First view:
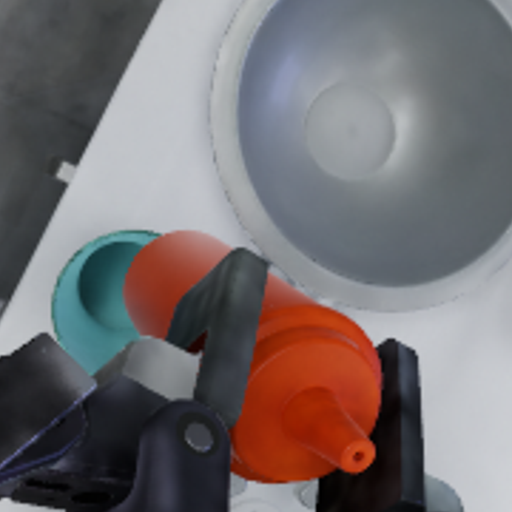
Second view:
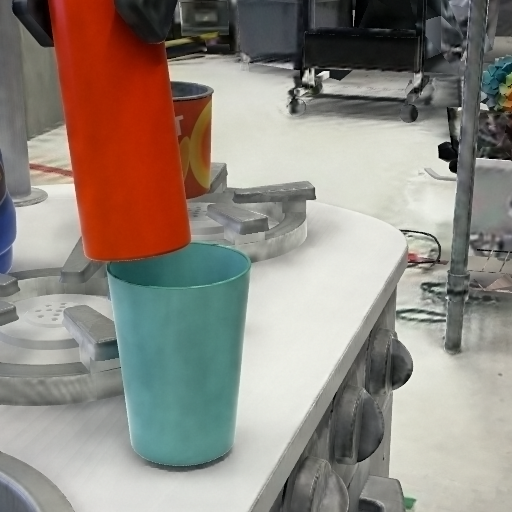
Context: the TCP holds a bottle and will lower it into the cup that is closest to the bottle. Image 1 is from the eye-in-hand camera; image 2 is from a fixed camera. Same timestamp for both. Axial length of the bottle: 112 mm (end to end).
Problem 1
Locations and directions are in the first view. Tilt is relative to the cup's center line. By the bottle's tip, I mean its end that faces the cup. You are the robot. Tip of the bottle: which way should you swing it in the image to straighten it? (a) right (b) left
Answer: a
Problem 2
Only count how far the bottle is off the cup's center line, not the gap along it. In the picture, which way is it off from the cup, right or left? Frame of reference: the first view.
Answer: right
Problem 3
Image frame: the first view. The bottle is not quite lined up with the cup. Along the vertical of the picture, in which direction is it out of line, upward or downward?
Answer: Upward
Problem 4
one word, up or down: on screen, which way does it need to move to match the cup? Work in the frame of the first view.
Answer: down
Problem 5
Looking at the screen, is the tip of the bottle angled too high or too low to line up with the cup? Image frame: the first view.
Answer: Too high
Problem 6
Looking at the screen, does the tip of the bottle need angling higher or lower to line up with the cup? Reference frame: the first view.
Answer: Lower
